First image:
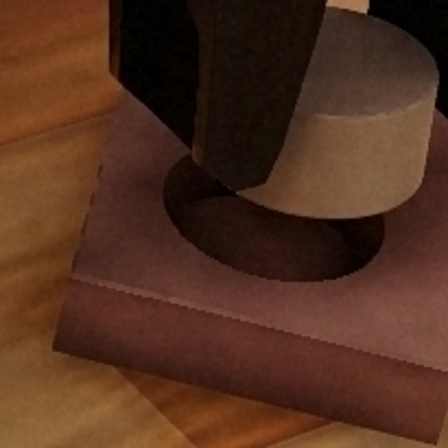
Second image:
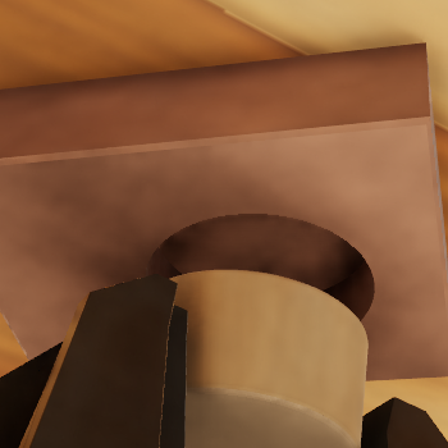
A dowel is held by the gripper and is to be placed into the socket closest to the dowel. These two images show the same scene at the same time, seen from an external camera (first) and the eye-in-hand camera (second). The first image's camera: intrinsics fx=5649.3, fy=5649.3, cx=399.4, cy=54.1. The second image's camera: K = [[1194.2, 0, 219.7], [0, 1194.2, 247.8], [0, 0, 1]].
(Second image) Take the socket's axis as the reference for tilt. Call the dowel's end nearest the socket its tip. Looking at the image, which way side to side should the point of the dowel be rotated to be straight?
Left
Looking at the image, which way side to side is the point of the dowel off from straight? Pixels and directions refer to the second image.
Right
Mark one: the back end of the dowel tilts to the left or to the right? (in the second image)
left
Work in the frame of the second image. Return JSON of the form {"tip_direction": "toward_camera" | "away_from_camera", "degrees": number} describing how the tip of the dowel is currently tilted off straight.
{"tip_direction": "toward_camera", "degrees": 6.1}
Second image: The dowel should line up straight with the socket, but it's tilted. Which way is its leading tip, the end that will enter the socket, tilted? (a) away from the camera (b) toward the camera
b
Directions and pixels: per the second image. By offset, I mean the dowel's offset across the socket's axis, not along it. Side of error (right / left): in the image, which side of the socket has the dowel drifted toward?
Left
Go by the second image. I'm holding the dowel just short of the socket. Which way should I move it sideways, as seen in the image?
Right.
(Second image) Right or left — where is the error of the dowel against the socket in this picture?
Left
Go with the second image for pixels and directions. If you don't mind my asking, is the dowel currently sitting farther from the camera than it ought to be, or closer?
closer
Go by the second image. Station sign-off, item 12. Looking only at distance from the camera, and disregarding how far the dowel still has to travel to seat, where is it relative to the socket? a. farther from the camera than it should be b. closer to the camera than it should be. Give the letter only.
b
